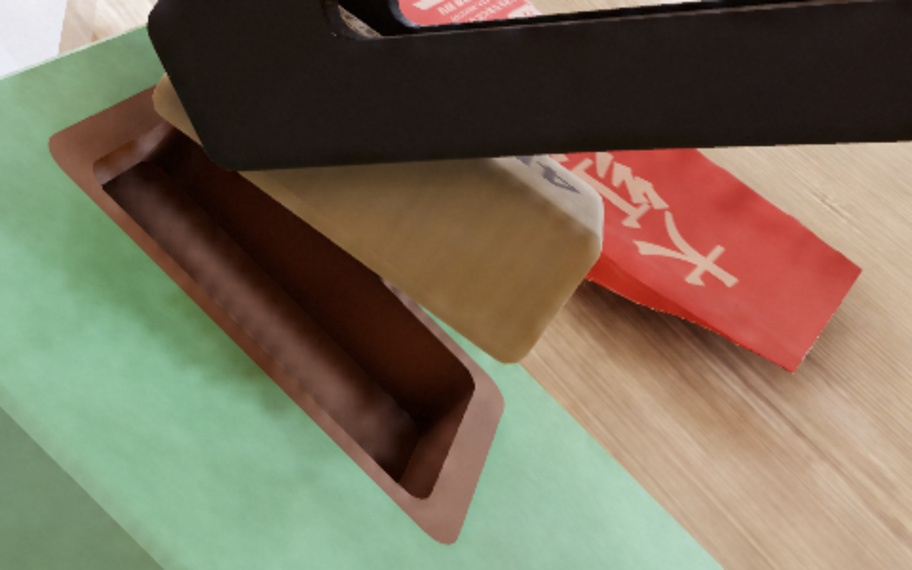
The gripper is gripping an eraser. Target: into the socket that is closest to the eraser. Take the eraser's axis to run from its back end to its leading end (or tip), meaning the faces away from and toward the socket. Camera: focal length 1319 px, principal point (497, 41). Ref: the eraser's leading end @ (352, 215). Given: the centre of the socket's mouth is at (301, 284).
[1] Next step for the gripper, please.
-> Tilt the eraser's back end 9.9° toward the bottom of the picture and 8.3° to the near side, pivoting on its leading end. Move the eraser 0.13 cm toward the bottom of the picture and 0.27 cm to the near side. Then push it straight in.

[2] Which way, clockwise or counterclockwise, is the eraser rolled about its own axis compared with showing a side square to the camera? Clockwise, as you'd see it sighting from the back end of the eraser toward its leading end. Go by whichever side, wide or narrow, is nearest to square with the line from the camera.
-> Clockwise

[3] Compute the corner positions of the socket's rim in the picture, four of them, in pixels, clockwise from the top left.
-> (82, 168), (201, 101), (479, 379), (424, 510)

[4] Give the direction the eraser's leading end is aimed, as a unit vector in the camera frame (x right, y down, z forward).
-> [-0.58, 0.81, 0.08]

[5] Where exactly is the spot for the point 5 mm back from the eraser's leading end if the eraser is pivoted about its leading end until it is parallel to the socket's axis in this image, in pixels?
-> (388, 179)

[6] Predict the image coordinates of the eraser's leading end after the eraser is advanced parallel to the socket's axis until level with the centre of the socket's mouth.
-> (301, 265)
